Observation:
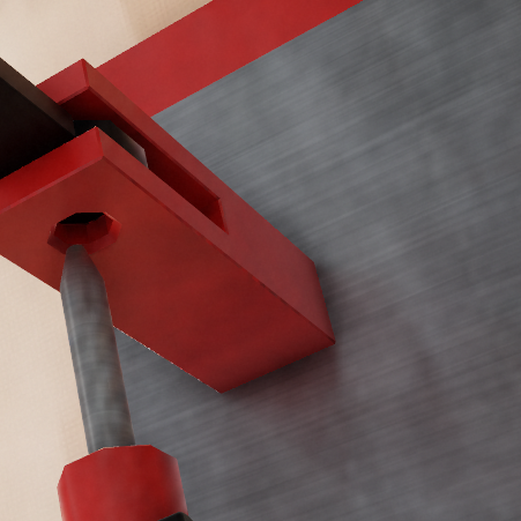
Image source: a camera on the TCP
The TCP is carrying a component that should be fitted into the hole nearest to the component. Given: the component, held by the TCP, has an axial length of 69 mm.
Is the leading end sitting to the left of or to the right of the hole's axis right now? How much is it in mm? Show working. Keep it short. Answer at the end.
Leading end at [75, 248], hole at [84, 233]
Gap along the axis ≈ 0.6 mm
Pushed straight in, it lands at [74, 244]
Its miss has a component of 11.7 px to the left
Scale that way ≈ 7.53 px/mm
Offset = 11.7 / 7.53 = 1.6 mm
So: left, 1.6 mm
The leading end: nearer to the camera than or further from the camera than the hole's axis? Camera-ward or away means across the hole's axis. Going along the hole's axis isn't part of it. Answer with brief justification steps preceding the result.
Leading end at [75, 248], hole at [84, 233]
Gap along the axis ≈ 0.6 mm
Pushed straight in, it lands at [74, 244]
Its miss has a component of 9.5 px further from the camera
Scale that way ≈ 4.18 px/mm
Offset = 9.5 / 4.18 = 2.3 mm
So: further
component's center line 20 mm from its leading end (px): [99, 378]
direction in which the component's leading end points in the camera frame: [-0.17, -0.87, 0.46]
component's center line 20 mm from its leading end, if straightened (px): [99, 379]
